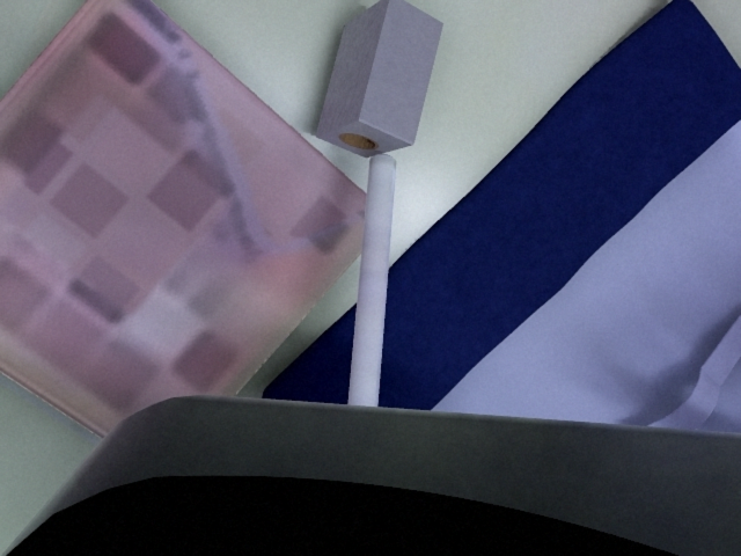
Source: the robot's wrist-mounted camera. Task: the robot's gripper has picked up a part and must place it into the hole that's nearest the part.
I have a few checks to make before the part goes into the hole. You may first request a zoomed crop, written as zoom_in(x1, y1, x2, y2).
zoom_in(310, 90, 470, 250)
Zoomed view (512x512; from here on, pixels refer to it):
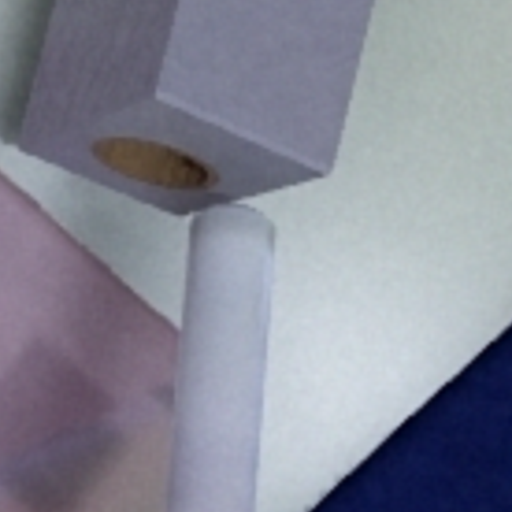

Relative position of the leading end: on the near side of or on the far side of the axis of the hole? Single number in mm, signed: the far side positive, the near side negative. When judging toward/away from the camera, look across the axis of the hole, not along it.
-0.8

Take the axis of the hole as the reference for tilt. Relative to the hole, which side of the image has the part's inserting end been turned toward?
Left

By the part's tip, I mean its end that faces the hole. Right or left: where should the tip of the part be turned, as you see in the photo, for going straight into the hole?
right

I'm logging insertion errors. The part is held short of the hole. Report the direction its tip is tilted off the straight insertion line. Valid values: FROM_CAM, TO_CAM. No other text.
FROM_CAM

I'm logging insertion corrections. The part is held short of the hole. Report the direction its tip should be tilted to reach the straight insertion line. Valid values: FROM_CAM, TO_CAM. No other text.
TO_CAM
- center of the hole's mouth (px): (155, 164)
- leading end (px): (234, 215)
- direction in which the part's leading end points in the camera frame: [0.08, -0.96, 0.25]
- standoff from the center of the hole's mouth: 2.8 mm
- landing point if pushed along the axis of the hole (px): (242, 184)
